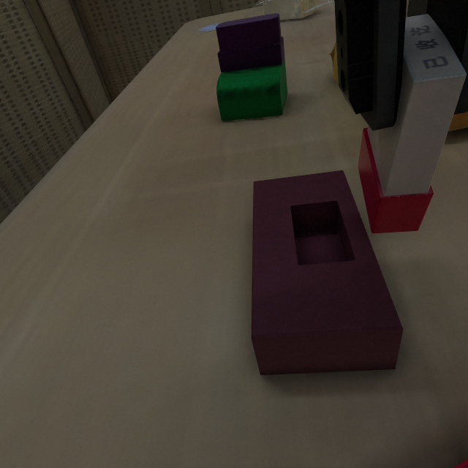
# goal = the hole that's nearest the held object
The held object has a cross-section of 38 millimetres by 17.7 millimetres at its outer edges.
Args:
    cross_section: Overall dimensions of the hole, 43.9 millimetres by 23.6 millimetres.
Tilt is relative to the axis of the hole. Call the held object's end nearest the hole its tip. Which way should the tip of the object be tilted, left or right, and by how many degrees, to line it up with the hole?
Right, 3 degrees
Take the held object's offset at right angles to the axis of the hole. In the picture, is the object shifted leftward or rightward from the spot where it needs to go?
It's shifted rightward.
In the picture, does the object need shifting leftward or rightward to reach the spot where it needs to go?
It needs shifting leftward.
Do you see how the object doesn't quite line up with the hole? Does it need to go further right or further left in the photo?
It needs to go further left.
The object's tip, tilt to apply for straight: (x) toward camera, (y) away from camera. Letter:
x
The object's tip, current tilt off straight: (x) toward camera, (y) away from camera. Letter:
y
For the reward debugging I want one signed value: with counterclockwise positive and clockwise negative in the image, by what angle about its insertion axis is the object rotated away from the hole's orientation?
-3°
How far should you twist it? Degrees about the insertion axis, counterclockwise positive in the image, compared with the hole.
+3
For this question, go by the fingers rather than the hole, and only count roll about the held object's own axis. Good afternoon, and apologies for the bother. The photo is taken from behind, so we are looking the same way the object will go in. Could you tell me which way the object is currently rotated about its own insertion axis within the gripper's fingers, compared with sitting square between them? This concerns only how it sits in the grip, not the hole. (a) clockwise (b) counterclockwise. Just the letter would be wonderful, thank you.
a
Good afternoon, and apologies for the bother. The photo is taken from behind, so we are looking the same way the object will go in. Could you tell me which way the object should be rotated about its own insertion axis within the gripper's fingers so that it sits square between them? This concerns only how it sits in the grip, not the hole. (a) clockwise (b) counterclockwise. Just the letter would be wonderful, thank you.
b
